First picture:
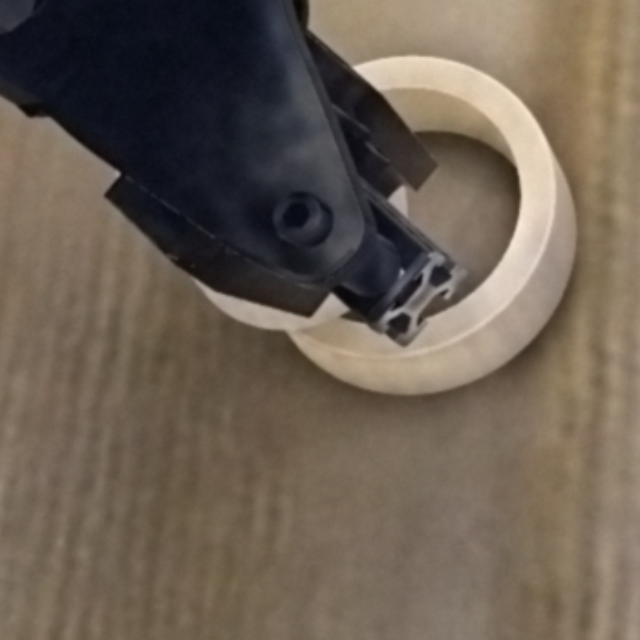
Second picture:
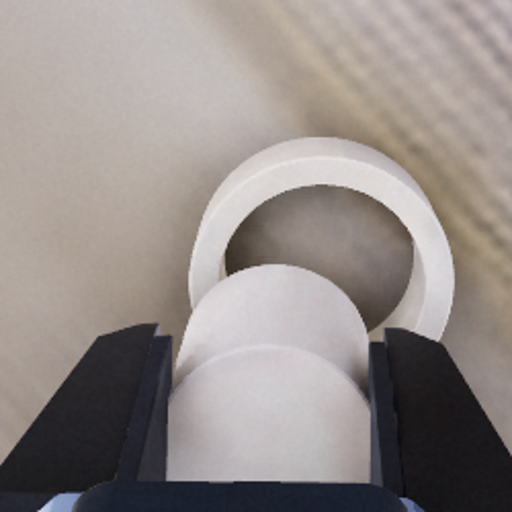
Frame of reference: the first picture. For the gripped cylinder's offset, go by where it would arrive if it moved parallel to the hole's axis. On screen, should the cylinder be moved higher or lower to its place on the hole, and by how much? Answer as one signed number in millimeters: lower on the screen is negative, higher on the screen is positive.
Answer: +2 mm

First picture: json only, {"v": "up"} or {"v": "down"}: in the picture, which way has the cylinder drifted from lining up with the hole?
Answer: {"v": "down"}

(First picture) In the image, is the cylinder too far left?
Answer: Yes

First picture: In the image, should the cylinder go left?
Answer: No
